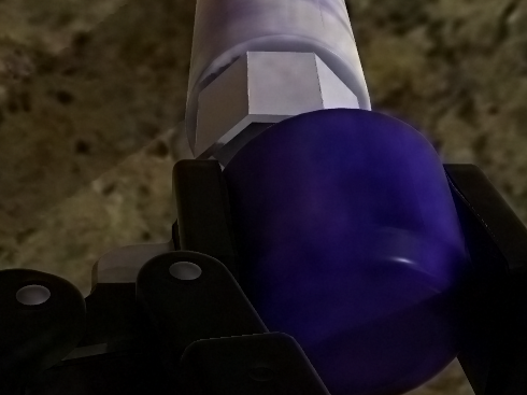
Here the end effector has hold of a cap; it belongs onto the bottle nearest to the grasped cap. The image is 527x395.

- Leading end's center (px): (325, 193)
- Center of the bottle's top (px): (280, 194)
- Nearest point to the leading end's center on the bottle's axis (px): (282, 215)

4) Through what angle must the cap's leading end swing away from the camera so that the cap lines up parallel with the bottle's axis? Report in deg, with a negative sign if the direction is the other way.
14

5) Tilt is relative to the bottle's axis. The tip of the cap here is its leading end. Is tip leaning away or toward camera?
toward

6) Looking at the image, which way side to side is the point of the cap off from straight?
Left

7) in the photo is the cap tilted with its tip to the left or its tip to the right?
left
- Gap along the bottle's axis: 6.7 mm
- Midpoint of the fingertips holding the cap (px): (319, 209)

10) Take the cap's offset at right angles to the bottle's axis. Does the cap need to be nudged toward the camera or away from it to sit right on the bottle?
Away from it

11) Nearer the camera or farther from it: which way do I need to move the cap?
Farther from it.
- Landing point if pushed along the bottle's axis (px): (322, 173)
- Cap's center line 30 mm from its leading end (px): (355, 338)
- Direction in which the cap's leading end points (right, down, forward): [0.01, -0.71, 0.71]
